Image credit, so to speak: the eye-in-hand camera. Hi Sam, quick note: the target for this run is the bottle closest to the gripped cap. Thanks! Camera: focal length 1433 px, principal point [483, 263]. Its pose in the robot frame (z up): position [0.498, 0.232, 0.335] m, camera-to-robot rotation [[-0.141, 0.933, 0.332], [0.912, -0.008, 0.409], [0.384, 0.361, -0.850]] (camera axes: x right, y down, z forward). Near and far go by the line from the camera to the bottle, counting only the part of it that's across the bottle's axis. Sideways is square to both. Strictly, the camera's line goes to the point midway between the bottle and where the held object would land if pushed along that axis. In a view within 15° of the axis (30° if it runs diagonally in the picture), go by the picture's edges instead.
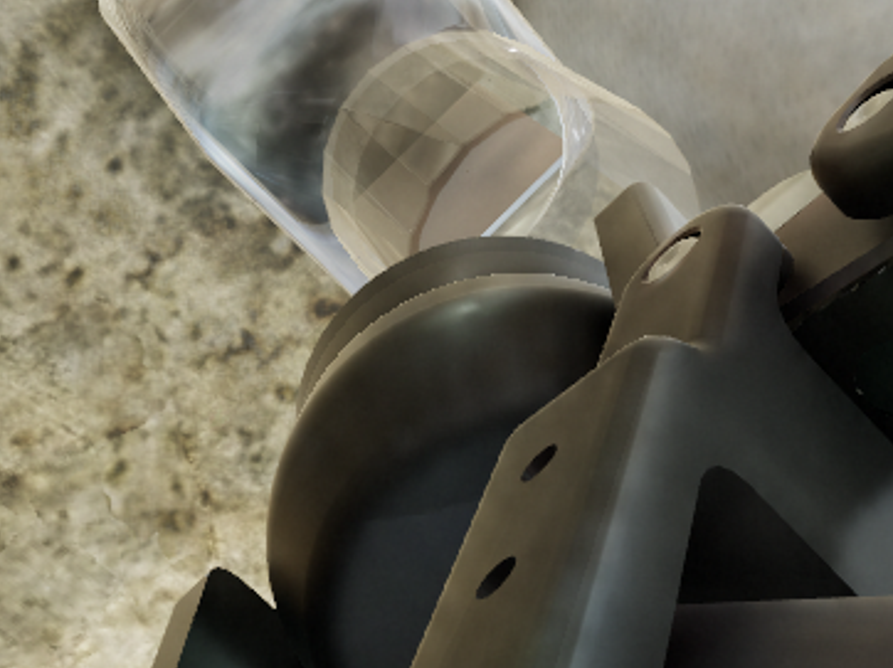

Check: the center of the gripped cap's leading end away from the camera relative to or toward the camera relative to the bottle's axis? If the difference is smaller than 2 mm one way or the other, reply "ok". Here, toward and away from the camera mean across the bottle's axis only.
toward
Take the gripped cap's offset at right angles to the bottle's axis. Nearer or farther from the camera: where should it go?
farther
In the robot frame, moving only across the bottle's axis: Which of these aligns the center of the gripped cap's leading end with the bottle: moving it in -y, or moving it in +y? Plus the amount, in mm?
+y, 18.0 mm
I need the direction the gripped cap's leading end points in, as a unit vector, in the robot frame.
[0.05, 0.29, -0.96]
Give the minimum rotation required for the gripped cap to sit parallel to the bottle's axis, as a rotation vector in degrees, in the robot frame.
[-17, 3, 0]
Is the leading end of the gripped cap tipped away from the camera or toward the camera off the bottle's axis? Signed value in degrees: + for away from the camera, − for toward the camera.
15
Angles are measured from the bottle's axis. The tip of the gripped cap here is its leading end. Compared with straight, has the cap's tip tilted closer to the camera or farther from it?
Farther from the camera.
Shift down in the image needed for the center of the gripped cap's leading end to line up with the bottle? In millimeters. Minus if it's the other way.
-21.6
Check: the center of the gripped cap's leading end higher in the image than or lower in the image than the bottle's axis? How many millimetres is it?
lower, 21.6 mm
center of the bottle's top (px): [564, 256]
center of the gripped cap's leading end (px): [494, 424]
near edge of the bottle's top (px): [467, 154]
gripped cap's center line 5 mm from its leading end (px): [499, 441]
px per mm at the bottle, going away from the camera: 6.1
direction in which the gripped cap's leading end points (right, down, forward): [-0.11, -0.30, 0.95]
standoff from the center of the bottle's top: 22.4 mm
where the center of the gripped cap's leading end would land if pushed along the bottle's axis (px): [428, 347]
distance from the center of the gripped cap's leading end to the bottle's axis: 22.2 mm
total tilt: 17 degrees
